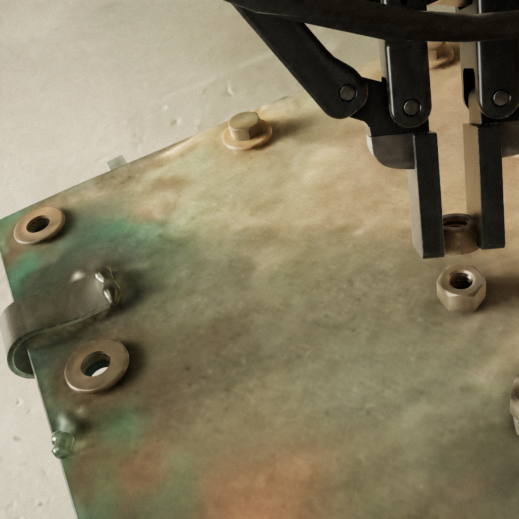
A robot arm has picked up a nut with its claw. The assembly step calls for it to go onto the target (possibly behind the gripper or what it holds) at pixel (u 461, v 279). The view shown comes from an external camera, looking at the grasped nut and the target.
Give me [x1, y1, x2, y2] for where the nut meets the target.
[369, 200, 519, 350]
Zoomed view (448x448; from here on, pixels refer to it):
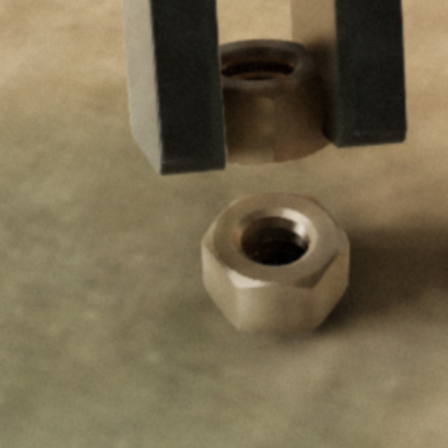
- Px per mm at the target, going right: 9.1
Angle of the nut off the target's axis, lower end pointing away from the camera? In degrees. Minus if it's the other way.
-21
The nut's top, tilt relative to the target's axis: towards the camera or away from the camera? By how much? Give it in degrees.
Away, 21°
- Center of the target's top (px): (275, 236)
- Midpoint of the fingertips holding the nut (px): (262, 130)
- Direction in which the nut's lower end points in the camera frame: [0.13, 0.90, 0.41]
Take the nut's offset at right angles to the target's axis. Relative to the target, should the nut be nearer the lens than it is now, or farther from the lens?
Farther
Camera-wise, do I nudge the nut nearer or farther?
farther
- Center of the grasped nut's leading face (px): (259, 138)
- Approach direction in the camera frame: [0.19, 0.69, 0.69]
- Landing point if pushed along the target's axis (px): (260, 249)
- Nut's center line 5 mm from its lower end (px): (258, 95)
